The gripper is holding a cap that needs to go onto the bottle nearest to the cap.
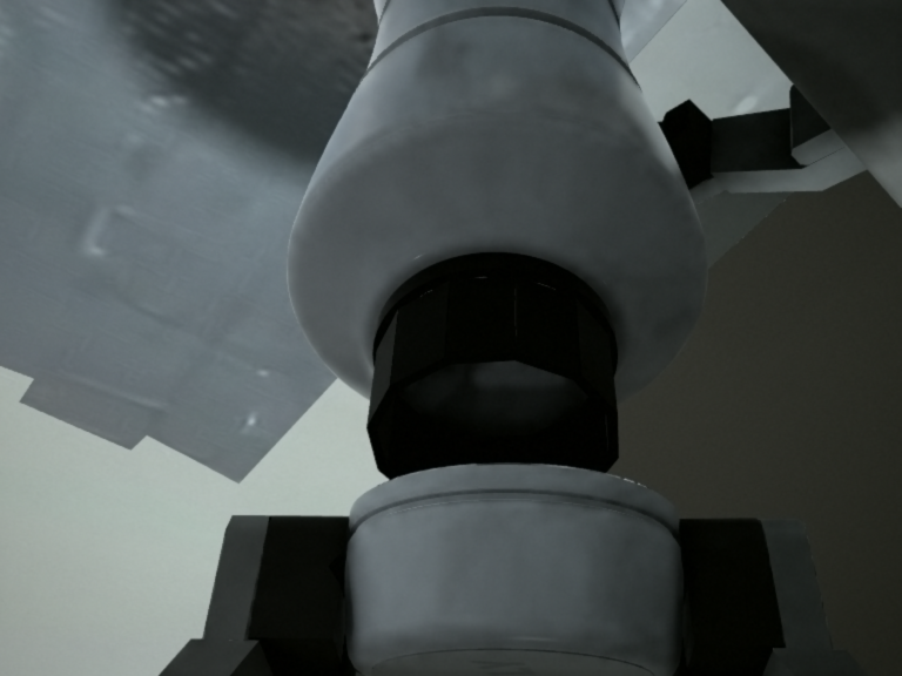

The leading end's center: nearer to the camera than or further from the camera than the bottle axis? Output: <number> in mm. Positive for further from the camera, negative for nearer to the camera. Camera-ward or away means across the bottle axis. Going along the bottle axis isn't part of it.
-2.7

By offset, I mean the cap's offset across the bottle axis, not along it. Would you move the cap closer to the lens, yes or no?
No

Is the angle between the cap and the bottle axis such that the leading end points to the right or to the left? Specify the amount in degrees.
0°

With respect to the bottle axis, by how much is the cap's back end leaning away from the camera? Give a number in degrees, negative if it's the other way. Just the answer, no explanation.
+19

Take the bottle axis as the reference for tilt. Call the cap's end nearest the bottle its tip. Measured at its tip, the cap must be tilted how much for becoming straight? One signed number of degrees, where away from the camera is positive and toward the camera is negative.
+19°

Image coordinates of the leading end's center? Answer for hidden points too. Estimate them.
[512, 520]

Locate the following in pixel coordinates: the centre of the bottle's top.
[493, 442]

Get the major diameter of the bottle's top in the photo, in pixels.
249 px

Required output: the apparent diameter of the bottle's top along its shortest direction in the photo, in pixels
163 px

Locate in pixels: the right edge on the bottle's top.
[621, 443]

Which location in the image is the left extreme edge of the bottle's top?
[366, 441]

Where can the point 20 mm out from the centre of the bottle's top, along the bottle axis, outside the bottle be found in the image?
[491, 567]

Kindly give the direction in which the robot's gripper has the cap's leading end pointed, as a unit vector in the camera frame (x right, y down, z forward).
[0.03, -0.88, 0.47]

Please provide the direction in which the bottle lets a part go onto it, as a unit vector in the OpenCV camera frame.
[0.04, -0.69, 0.73]

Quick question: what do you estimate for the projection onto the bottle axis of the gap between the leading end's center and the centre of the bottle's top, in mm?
14.9 mm

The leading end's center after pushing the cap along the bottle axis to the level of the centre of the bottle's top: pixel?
[512, 429]

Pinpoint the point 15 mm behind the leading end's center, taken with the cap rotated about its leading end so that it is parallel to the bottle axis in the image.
[513, 628]

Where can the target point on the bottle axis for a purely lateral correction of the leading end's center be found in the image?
[492, 533]
